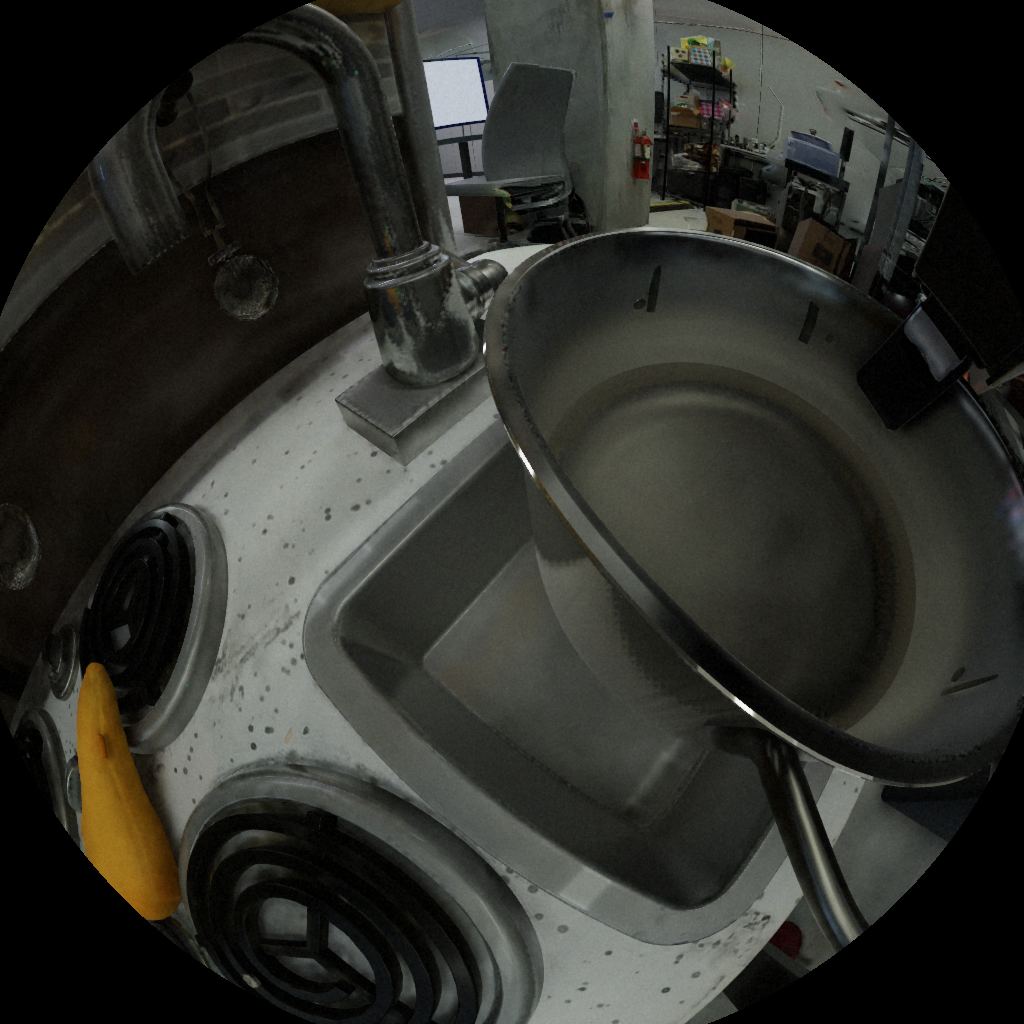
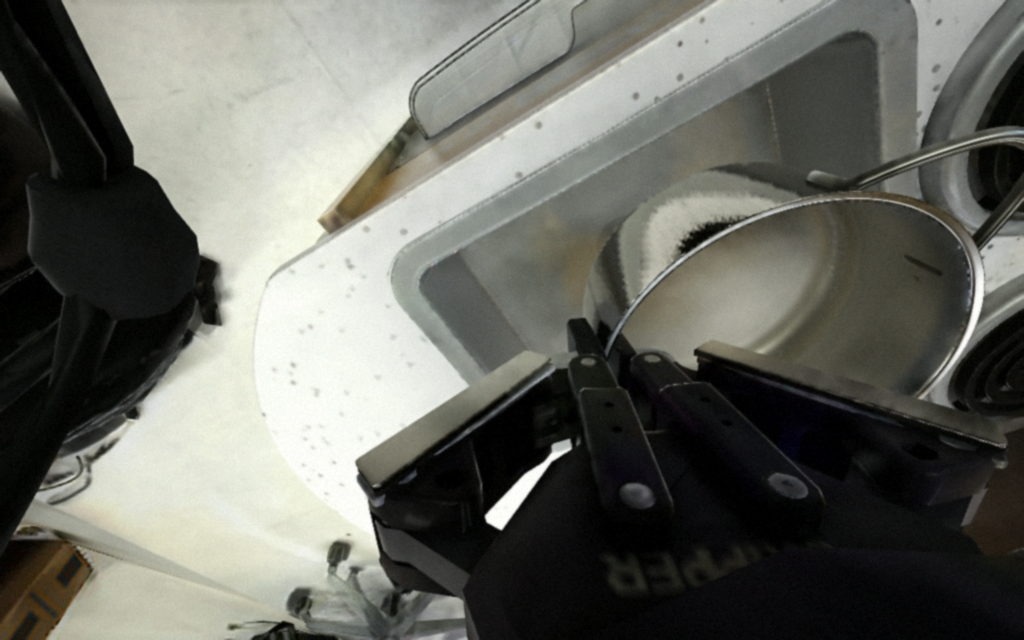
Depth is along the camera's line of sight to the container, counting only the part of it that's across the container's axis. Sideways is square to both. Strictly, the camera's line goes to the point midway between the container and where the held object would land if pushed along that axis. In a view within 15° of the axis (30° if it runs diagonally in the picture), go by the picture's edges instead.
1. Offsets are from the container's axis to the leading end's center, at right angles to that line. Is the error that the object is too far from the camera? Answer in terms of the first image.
No
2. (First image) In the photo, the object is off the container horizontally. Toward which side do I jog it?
The left side
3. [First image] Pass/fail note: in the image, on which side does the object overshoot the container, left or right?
Right
